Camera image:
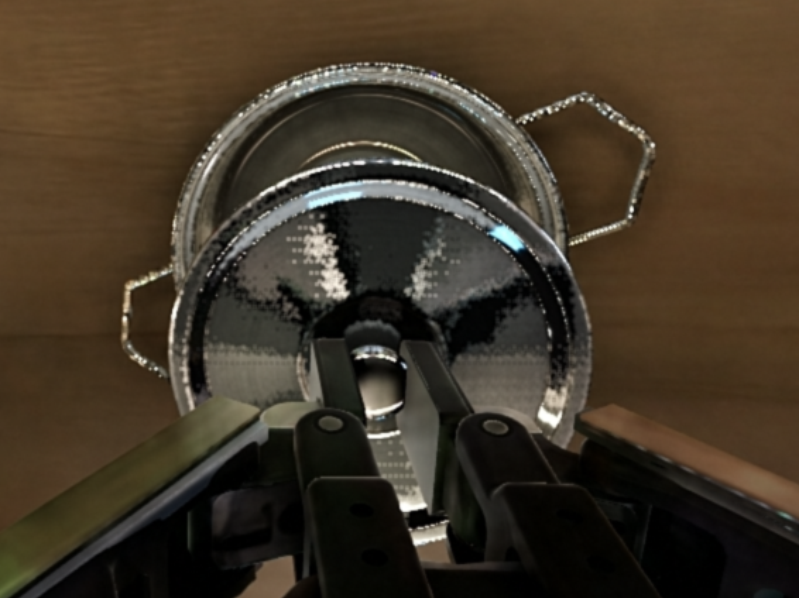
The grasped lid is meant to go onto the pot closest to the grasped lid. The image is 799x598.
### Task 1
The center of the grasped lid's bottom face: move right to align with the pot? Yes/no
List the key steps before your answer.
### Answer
Leading end at [371, 363], pot at [361, 264]
Gap along the axis ≈ 19.1 mm
Pushed straight on, it lands at [370, 332]
Its miss has a component of 7.6 px right
Scale that way ≈ 3.92 px/mm
Offset = 7.6 / 3.92 = 1.9 mm
So: no
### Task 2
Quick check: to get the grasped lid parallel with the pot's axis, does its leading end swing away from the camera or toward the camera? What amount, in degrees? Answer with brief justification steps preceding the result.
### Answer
If it were straight, the grasped lid would be seen about 25° from end-on
It's seen about 23° from end-on
Its back end leans 25 - 23 = 2° toward the camera, so its leading end points away from the camera
So: toward, 2°
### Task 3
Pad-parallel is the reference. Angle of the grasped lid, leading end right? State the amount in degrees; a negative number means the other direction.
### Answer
+7
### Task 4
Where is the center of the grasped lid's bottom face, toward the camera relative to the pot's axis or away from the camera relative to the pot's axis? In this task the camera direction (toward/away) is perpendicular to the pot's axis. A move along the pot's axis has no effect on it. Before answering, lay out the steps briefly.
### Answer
Leading end at [371, 363], pot at [361, 264]
Gap along the axis ≈ 19.1 mm
Pushed straight on, it lands at [370, 332]
Its miss has a component of 68.1 px away from the camera
Scale that way ≈ 3.62 px/mm
Offset = 68.1 / 3.62 = 18.8 mm
So: away
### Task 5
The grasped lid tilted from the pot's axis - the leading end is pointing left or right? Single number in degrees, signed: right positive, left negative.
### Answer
-1
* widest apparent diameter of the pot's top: 399 px
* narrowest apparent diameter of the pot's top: 371 px
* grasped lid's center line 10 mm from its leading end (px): [373, 380]
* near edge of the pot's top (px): [356, 61]
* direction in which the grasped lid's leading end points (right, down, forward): [0.14, -0.26, 0.95]
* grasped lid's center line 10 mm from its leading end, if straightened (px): [372, 382]
